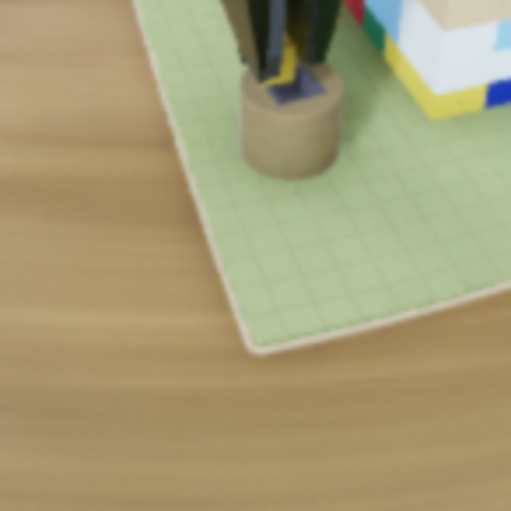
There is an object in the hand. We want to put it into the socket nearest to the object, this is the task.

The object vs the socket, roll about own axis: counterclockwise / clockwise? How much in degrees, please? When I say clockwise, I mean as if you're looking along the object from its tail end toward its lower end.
Unclear from this view: somewhere between 18° clockwise and 24° counterclockwise. I'd look again from closer, or from another side.
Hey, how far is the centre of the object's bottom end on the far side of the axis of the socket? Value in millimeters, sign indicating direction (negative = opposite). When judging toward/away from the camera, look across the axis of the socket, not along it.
-4.5
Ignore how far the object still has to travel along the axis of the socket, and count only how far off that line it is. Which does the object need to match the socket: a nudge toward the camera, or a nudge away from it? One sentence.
It needs a nudge away from the camera.
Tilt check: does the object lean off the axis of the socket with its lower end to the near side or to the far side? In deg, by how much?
Can't tell exactly from this view: probably between 23° to the near side and 9° to the far side. A closer look or another angle would help.
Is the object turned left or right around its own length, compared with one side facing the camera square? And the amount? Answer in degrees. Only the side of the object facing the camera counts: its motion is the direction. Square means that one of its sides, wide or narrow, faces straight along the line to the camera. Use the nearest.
Hard to tell from this view: probably between 10° left and 32° right. I'd look again from closer, or from another side.
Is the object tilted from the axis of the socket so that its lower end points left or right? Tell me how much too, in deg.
Hard to tell from this view: somewhere between 25° left and 7° right. A closer look or another angle would help.
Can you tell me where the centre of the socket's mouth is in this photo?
[291, 84]
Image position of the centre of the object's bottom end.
[273, 74]
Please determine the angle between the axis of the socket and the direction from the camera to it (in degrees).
53°
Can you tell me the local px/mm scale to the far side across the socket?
2.5
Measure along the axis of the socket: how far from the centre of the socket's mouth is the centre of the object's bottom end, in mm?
6.1 mm
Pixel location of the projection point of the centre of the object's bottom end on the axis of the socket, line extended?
[292, 63]
